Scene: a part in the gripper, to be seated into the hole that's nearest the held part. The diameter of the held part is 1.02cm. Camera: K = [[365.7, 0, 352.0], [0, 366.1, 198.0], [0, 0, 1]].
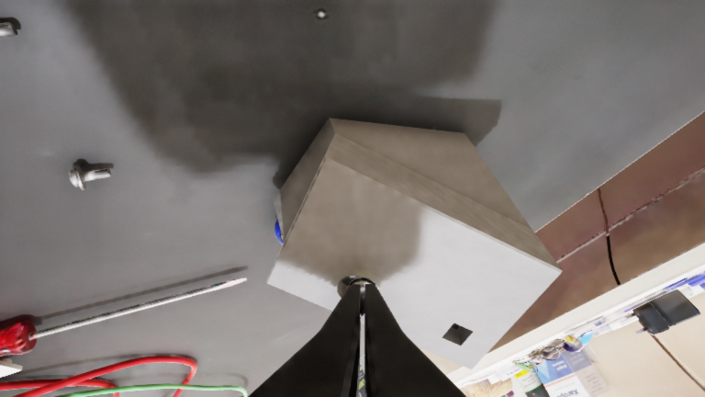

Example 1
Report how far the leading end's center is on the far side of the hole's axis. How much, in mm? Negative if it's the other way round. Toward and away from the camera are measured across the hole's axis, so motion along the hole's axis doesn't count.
-2
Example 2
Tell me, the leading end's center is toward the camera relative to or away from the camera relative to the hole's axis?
toward
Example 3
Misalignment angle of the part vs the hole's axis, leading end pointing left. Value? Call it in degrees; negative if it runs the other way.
0
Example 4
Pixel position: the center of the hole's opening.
(353, 289)
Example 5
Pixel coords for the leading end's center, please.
(362, 287)
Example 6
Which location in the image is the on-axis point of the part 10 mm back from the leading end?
(361, 308)
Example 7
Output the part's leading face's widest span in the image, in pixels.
31
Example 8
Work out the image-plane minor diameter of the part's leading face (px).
25
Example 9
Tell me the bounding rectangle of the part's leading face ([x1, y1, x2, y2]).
[347, 275, 378, 300]
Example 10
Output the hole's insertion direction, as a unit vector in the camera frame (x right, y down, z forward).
[0.07, -0.42, 0.90]
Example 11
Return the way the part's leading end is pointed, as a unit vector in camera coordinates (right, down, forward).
[0.08, -0.40, 0.91]
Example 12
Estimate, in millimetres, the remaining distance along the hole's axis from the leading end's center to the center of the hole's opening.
2 mm
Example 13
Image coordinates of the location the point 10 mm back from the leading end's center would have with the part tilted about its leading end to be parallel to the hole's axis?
(361, 309)
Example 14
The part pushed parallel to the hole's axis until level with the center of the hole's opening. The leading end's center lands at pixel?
(363, 284)
